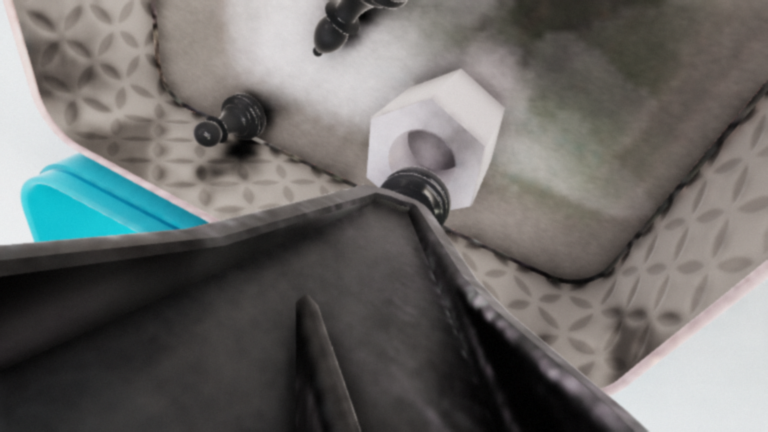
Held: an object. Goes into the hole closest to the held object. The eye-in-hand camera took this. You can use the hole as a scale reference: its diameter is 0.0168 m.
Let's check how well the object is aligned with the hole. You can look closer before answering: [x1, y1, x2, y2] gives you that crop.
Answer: [330, 90, 490, 250]
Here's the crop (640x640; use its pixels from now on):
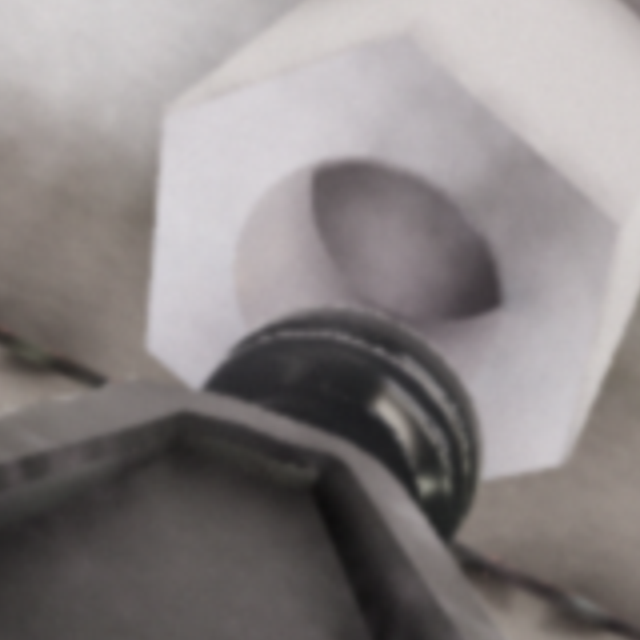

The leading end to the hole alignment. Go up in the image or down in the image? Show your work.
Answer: Leading end at (347, 433), hole at (364, 292)
Gap along the axis ≈ 11.1 mm
Pushed straight in, it lands at (403, 348)
Its miss has a component of 49.0 px down in the image
Scale that way ≈ 15.0 px/mm
Offset = 49.0 / 15.0 = 3.3 mm
Answer: Up
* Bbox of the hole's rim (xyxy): [233, 157, 502, 417]
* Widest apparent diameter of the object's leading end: 287 px
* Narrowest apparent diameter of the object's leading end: 238 px
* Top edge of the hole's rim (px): (371, 157)
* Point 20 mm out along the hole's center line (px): (244, 448)
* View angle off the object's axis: 34°
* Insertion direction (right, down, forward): [0.37, -0.50, 0.78]
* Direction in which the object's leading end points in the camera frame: [0.38, -0.50, 0.78]
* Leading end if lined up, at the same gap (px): (303, 372)
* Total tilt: 0°
